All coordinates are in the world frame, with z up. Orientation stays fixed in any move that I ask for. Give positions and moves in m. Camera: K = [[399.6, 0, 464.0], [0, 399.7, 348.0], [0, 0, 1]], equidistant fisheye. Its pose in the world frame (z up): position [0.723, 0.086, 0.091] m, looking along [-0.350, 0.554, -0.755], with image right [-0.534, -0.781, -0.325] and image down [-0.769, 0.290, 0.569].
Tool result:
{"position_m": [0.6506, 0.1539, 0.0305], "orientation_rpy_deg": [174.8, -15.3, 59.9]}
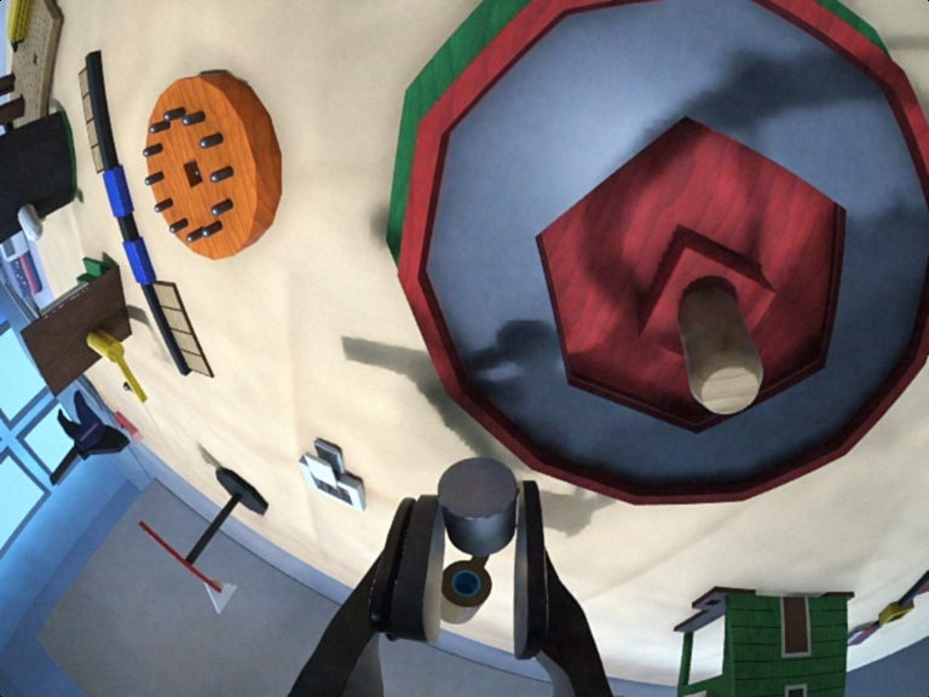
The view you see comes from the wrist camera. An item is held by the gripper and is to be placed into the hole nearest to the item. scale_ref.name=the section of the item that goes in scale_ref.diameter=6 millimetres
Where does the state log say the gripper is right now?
[0.6506, 0.1539, 0.0305]

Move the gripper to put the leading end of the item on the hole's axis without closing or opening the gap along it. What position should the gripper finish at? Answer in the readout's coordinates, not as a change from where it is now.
[0.6512, 0.1545, 0.0292]
